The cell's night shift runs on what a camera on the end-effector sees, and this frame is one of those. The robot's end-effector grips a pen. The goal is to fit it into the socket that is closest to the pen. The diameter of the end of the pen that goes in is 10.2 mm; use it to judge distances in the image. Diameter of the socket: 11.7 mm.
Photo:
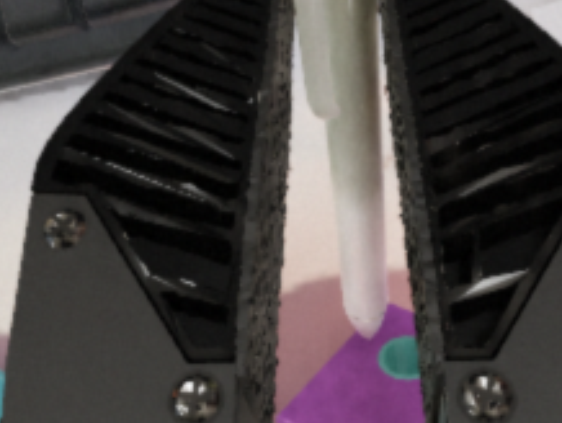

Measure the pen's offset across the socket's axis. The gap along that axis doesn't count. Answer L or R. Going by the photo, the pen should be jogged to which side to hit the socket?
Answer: R
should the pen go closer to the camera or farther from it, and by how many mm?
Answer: closer to the camera, 2 mm
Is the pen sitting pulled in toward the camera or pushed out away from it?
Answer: Pushed out away from the camera, 2 mm.
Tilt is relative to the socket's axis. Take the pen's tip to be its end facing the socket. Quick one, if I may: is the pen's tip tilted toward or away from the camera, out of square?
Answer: Away
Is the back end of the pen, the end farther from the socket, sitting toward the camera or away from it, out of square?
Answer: Toward the camera
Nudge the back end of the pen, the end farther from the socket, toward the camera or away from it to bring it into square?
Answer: Away from it
